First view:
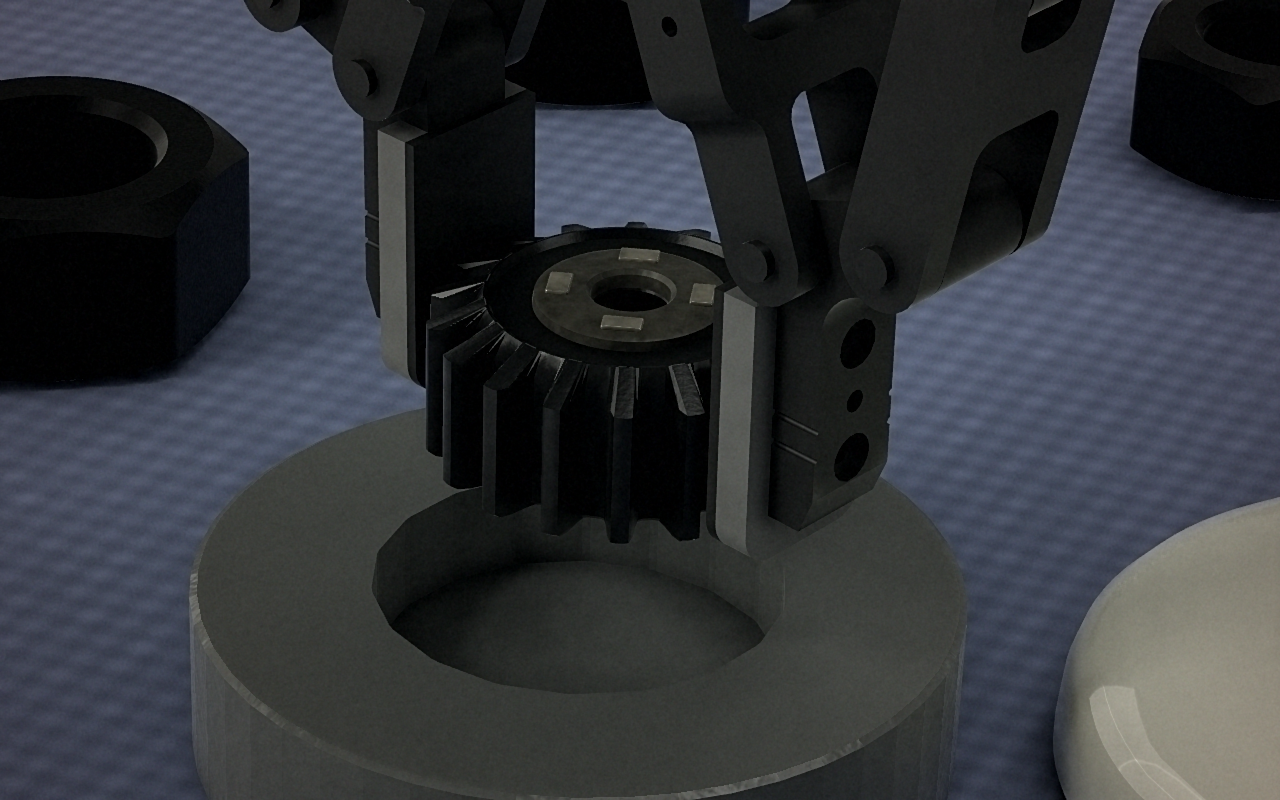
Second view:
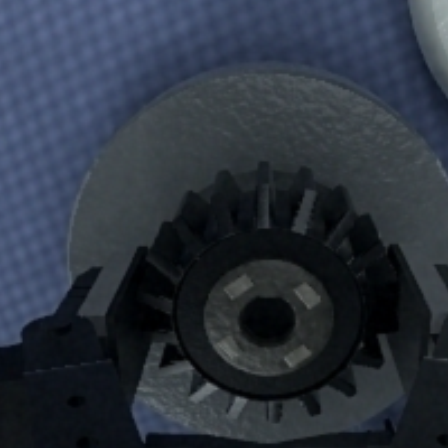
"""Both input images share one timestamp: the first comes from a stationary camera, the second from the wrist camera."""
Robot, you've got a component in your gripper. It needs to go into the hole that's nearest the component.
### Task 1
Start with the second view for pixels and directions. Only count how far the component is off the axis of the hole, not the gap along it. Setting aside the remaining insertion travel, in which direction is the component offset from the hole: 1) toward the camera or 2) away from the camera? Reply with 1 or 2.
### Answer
1

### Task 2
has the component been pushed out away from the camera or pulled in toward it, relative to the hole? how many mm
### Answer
pulled in toward the camera, 7.3 mm
